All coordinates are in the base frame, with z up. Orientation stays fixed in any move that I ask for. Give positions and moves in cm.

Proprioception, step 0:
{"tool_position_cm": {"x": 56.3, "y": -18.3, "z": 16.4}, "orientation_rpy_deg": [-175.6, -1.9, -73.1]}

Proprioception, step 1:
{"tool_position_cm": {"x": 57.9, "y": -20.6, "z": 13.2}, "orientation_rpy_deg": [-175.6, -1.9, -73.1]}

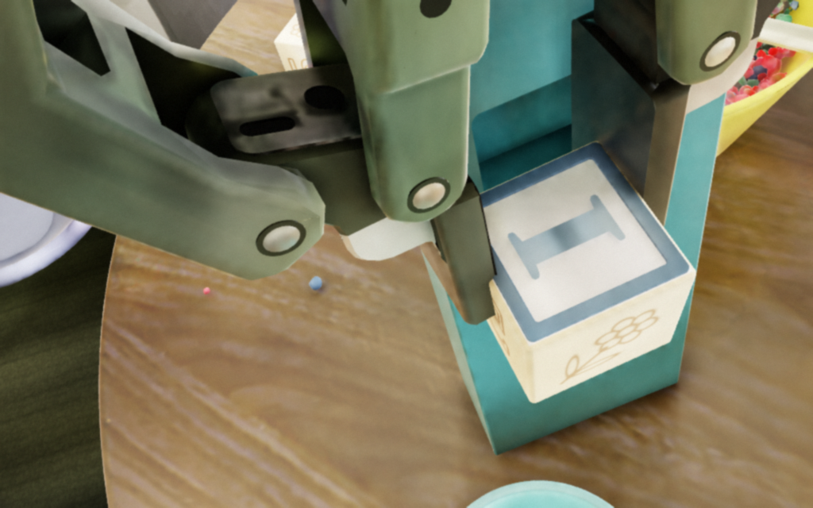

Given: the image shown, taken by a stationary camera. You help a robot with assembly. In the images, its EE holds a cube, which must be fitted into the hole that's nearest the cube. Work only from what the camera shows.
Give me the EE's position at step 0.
{"x": 56.3, "y": -18.3, "z": 16.4}

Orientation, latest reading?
[-175.6, -1.9, -73.1]
